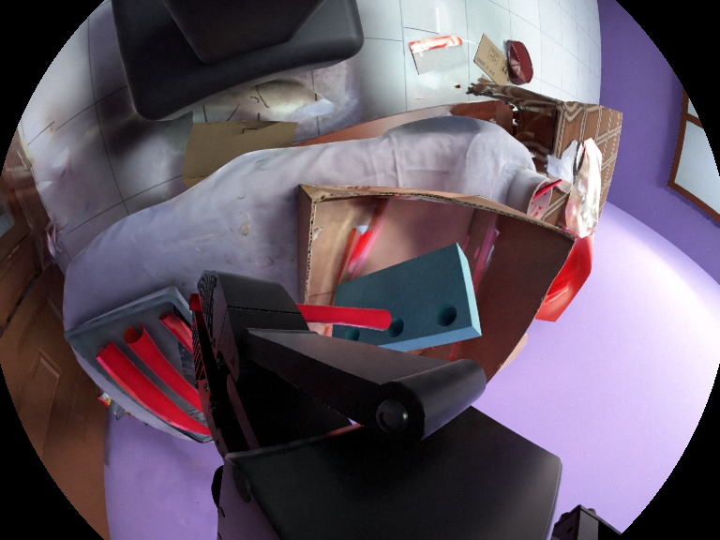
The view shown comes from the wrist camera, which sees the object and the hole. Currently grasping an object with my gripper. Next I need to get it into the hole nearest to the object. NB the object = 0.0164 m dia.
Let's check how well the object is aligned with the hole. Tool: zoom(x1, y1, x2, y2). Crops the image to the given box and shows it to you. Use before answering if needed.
zoom(310, 250, 440, 380)
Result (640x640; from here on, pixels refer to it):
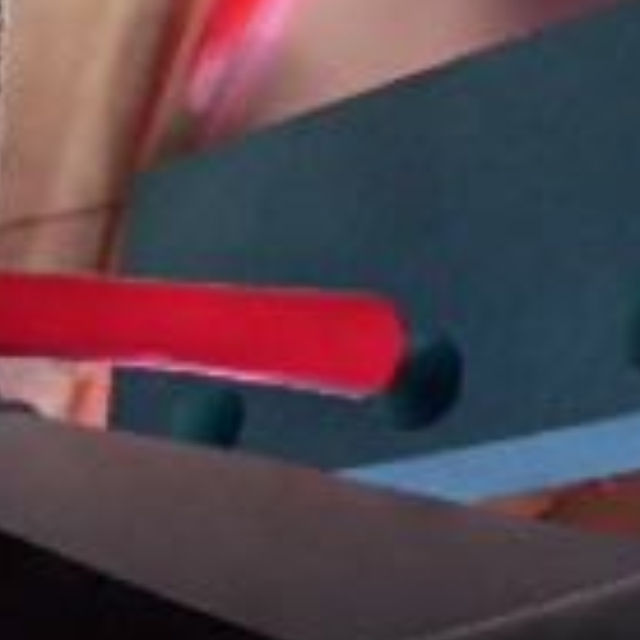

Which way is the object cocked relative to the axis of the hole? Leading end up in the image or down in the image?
Up

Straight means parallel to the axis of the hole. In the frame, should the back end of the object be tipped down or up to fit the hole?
up

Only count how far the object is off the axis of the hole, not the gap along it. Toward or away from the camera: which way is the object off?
Toward the camera

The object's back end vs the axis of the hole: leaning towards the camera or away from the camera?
Away

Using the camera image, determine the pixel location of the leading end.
(362,344)

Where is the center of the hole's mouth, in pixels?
(415,378)

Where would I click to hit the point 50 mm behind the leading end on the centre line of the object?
(93,327)

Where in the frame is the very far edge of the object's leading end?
(328,325)

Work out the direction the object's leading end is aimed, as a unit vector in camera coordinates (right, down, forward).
[0.76, 0.17, 0.62]

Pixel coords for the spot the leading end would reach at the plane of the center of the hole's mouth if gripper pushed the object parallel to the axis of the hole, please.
(426,379)

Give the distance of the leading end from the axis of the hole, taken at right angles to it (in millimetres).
2 mm
